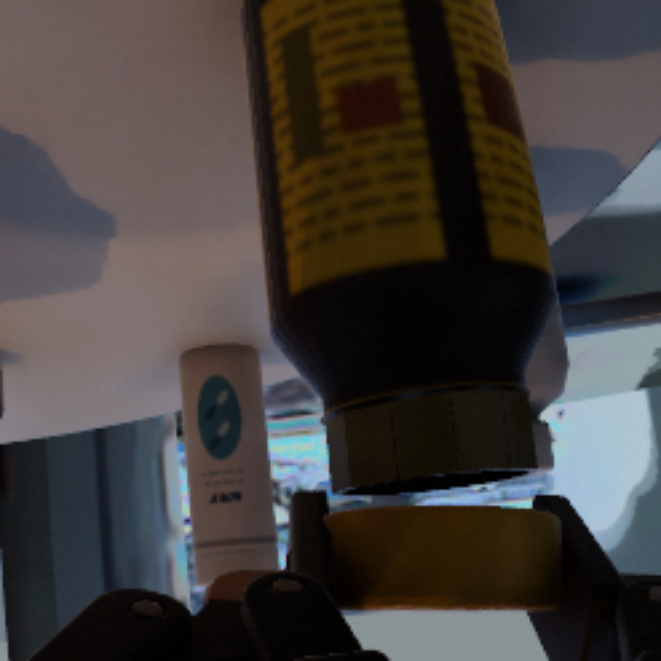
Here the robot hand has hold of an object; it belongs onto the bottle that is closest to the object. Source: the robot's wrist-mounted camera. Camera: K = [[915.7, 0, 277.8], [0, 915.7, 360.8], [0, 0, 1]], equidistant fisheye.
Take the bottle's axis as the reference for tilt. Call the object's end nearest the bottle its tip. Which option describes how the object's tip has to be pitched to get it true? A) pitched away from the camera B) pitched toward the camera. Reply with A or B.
B
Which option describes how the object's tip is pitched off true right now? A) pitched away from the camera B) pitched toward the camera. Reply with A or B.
A
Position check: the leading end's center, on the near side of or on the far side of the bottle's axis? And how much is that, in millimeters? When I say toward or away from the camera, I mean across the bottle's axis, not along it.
Hard to tell from this view: somewhere between 22.0 mm to the near side and 3.0 mm to the far side. I'd look again from closer, or from another side.
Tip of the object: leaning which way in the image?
Right
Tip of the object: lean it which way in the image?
Left
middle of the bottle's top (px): (435, 484)
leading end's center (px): (439, 516)
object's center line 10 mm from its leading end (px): (438, 574)
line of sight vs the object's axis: 84°
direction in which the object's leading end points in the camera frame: [0.04, -0.96, 0.27]
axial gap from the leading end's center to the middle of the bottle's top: 5.6 mm
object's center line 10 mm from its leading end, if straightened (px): (446, 574)
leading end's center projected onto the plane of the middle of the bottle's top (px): (436, 484)
